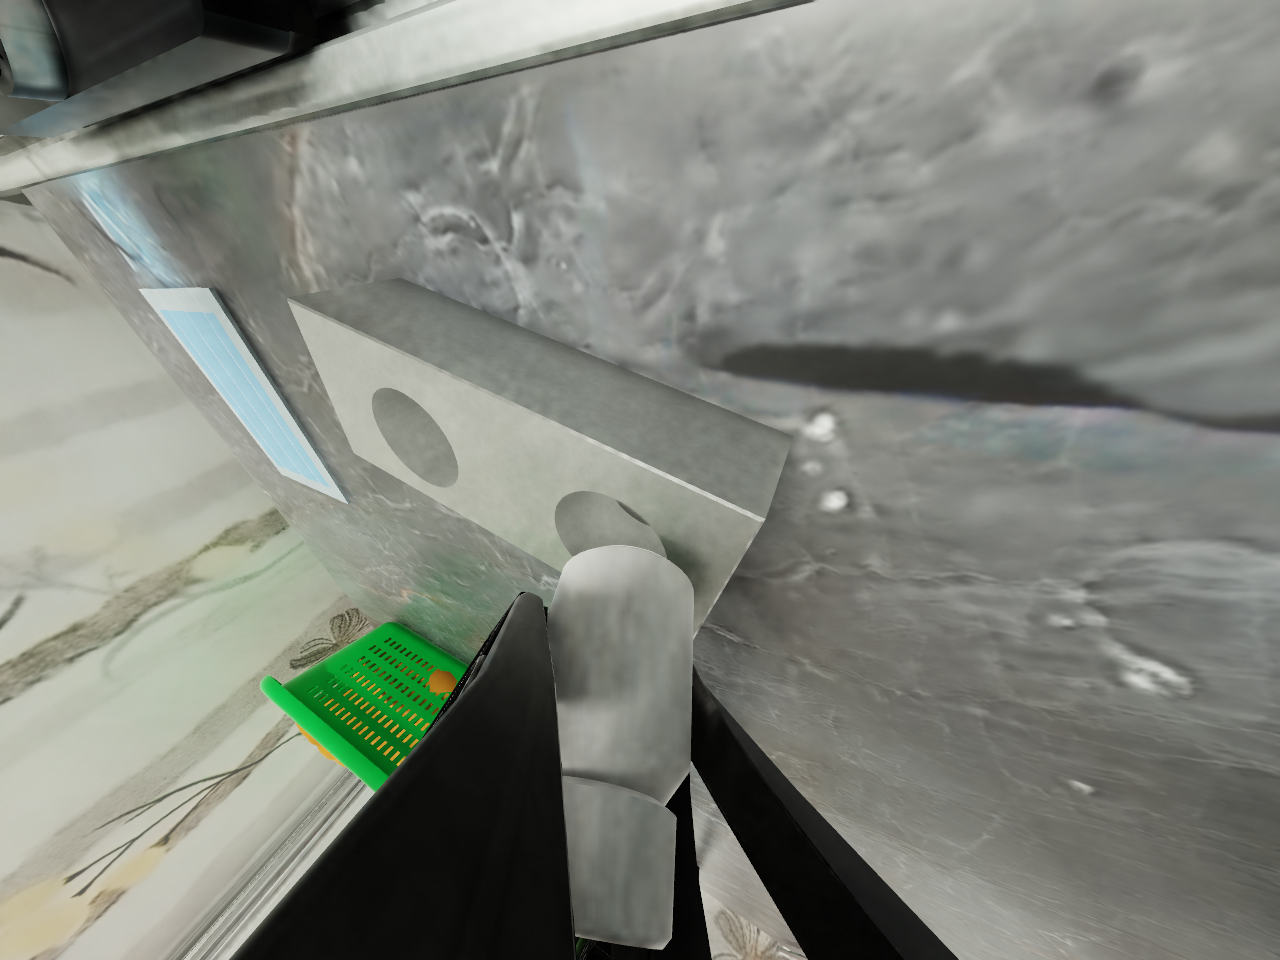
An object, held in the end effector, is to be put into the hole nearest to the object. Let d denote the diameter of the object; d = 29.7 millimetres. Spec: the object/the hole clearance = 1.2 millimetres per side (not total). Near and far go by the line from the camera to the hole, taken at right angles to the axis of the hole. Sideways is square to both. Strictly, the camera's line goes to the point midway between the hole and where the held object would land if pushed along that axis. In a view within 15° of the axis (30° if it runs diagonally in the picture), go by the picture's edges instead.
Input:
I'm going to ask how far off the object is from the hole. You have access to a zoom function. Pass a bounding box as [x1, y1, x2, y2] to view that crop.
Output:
[310, 340, 900, 930]
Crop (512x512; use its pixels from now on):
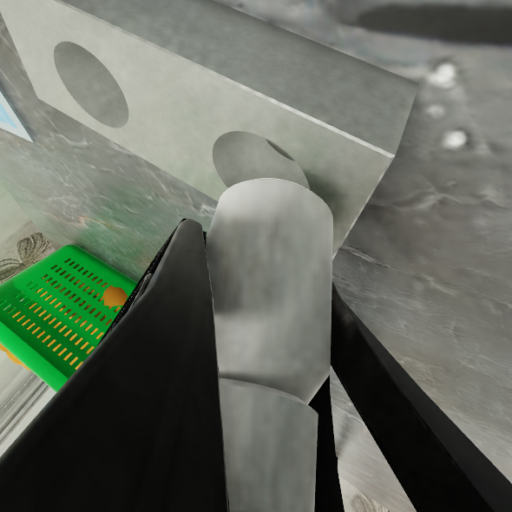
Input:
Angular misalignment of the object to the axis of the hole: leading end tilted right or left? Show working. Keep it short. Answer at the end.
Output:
Leading end at [275, 210]
30 mm back along its center line: [252, 342]
If it were straight, that would be at [204, 322]
The difference has a component of 50.7 px right
At about 5.21 px/mm, that's 50.7 / 5.21 = 9.7 mm
Its back end leans asin(9.7 / 30) = 19° that way, so its leading end points left
Answer: Left
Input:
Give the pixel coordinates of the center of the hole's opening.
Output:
[258, 177]
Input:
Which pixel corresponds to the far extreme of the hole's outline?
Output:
[243, 202]
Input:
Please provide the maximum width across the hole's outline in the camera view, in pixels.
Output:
113
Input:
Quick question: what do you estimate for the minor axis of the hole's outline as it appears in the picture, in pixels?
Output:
66
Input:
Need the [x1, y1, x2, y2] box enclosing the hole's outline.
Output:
[212, 131, 310, 217]
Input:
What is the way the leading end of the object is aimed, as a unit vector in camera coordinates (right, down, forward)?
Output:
[0.13, -0.64, 0.75]
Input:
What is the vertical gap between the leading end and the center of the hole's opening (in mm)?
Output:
6.9
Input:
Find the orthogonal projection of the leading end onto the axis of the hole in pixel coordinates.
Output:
[245, 194]
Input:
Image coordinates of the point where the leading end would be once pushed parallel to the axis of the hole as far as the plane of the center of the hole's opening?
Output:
[287, 191]
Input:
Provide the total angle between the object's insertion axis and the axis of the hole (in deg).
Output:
20
